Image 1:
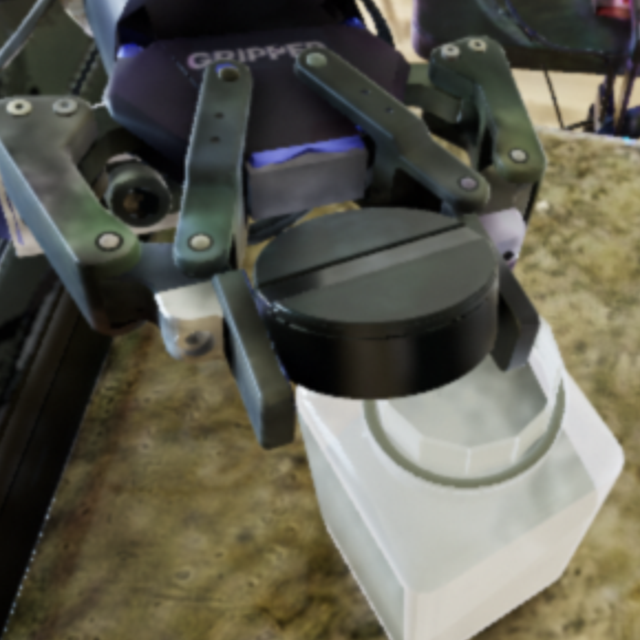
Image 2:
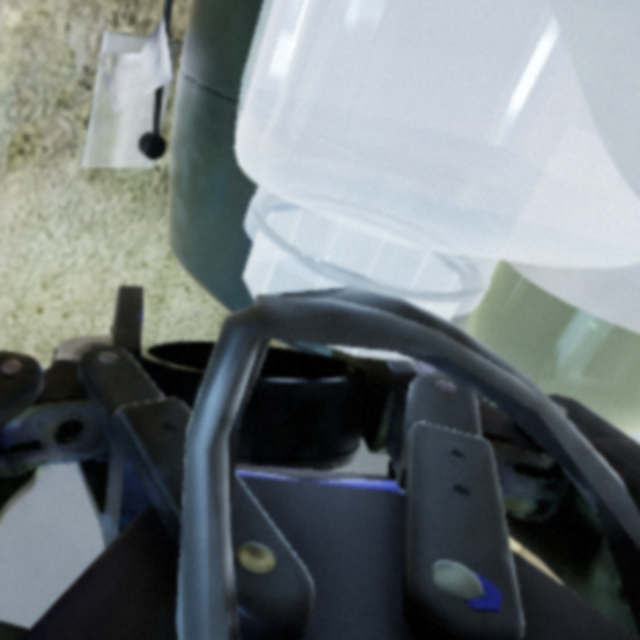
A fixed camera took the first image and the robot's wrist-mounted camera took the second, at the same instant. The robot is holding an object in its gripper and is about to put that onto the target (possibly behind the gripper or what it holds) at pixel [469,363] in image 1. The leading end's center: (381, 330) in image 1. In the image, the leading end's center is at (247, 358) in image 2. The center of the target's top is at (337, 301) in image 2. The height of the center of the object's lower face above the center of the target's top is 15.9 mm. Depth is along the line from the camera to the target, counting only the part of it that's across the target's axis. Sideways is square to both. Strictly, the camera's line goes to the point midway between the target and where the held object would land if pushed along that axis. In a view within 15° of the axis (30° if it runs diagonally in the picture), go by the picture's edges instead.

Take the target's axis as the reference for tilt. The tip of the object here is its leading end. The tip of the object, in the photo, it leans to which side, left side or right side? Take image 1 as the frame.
right

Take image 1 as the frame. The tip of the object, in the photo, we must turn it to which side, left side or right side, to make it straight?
left

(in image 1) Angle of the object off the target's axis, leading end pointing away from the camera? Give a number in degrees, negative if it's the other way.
-27

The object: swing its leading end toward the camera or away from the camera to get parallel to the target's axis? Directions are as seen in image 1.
away
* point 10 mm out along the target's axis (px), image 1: (471, 344)
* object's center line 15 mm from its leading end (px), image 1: (378, 275)
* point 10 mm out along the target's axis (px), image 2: (323, 333)
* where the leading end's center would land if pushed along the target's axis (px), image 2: (266, 304)
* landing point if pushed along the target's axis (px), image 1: (382, 360)
